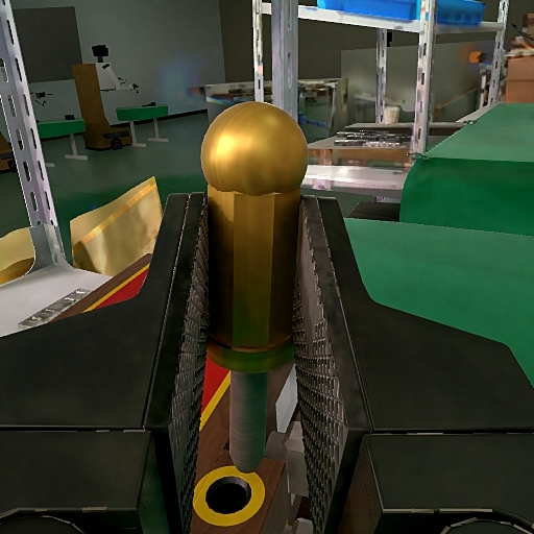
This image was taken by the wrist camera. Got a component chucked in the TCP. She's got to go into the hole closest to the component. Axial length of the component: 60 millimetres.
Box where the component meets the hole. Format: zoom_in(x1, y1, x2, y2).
zoom_in(100, 264, 370, 534)
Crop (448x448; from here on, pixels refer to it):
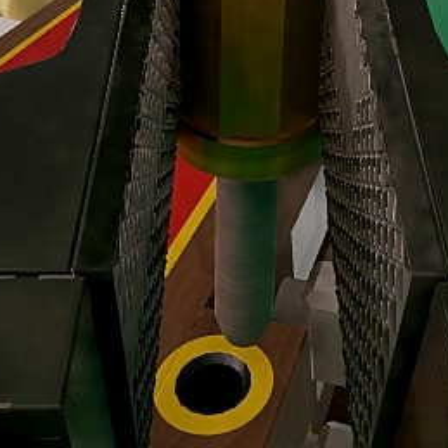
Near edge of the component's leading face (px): (246, 352)
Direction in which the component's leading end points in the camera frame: [-0.04, 0.92, 0.39]
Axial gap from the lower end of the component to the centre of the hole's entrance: 6.6 mm

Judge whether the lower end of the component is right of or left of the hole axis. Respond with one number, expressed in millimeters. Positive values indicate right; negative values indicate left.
+3.7
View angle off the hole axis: 42°
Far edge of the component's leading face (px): (241, 316)
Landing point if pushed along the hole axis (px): (248, 380)

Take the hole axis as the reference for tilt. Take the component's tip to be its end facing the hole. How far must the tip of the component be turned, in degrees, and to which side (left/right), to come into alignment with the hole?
5 degrees, right
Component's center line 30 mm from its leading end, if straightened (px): (219, 81)
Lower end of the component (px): (243, 334)

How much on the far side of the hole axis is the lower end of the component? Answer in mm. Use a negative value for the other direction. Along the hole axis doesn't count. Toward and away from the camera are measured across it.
-0.5

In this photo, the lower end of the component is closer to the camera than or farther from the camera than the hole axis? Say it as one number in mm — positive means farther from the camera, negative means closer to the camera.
-0.5
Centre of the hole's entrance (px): (213, 381)
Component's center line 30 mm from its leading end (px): (250, 81)
